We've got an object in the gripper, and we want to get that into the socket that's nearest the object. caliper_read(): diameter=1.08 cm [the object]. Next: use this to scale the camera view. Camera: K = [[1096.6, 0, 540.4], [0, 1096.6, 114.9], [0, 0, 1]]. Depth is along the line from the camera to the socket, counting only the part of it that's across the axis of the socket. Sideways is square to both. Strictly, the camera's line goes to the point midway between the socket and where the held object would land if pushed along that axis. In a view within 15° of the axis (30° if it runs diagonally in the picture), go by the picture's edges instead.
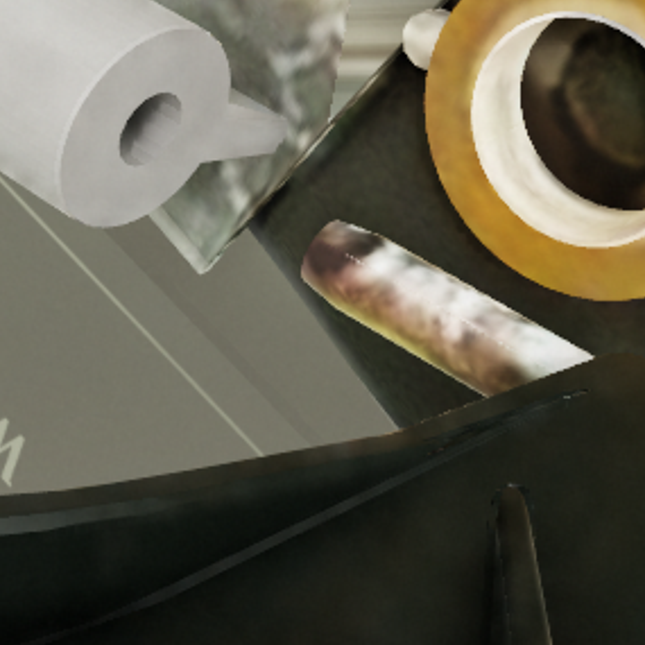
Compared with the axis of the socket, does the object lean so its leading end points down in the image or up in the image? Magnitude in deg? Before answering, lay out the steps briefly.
Leading end at (323, 250)
20 mm back along its center line: (449, 324)
If it were straight, that would be at (448, 327)
The difference has a component of 3.2 px up in the image
At about 8.16 px/mm, that's 3.2 / 8.16 = 0.4 mm
Its back end leans asin(0.4 / 20) = 1° that way, so its leading end points down in the image
Answer: 1° down
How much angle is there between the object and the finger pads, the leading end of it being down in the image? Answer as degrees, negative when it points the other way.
0
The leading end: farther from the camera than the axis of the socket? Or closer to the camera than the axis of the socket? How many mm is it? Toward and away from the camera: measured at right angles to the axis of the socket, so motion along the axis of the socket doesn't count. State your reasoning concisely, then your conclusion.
Leading end at (323, 250), socket at (151, 129)
Gap along the axis ≈ 34.9 mm
Pushed straight in, it lands at (129, 132)
Its miss has a component of 16.9 px closer to the camera
Scale that way ≈ 4.2 px/mm
Offset = 16.9 / 4.2 = 4.0 mm
Answer: 4.0 mm closer
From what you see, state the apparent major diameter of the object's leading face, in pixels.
74
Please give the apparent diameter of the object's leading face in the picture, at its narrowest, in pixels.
29
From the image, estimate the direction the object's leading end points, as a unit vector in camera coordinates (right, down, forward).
[-0.85, -0.42, 0.31]
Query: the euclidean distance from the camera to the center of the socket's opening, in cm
16.8 cm
